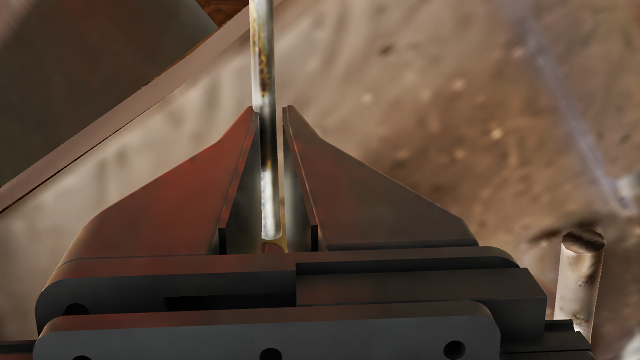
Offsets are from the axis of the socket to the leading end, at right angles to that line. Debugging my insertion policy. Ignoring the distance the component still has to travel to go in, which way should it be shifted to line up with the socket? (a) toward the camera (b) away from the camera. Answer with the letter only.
a
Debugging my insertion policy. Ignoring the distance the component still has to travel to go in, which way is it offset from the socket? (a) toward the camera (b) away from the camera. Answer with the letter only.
b
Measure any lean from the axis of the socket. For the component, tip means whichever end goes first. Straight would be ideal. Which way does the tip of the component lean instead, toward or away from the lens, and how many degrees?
Toward the lens, 2°
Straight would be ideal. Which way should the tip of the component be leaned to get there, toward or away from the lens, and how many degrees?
Away from the lens, 2°
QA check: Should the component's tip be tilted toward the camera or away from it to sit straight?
The tip should be tilted 2° away from the camera.
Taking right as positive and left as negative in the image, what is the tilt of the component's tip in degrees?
8°
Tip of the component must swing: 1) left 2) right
1
